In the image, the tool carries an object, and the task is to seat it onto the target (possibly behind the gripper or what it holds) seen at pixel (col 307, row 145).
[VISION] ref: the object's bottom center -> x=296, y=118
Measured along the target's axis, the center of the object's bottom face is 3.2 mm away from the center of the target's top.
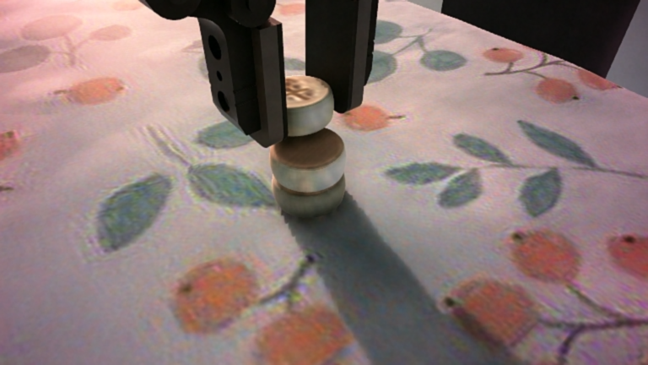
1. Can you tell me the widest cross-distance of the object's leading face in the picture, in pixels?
73 px
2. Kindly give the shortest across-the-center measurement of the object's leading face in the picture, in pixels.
37 px
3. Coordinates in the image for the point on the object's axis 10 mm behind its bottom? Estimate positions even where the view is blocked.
x=294, y=90
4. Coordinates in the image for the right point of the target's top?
x=344, y=143
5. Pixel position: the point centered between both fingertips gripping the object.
x=297, y=96
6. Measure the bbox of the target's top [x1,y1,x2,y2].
[269, 124, 344, 169]
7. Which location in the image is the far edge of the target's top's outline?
x=305, y=123
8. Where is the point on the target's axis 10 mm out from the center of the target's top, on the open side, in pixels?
x=306, y=118
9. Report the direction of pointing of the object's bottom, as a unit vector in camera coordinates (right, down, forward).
[0.05, 0.79, 0.62]
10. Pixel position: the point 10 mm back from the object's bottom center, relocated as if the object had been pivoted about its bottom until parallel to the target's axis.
x=295, y=91
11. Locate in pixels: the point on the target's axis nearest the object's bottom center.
x=307, y=136
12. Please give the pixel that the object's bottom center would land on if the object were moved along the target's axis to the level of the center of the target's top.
x=297, y=126
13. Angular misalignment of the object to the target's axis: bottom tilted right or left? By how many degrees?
Right, 2°
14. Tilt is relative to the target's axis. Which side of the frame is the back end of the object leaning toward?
Left
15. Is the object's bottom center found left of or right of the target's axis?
Left
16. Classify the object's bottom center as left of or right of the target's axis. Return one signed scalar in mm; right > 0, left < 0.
-3.0
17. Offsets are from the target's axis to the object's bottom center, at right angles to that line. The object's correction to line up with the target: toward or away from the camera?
Toward
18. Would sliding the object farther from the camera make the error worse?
Yes
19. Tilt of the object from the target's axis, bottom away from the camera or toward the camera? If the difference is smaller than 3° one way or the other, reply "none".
Toward
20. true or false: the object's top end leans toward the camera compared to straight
false
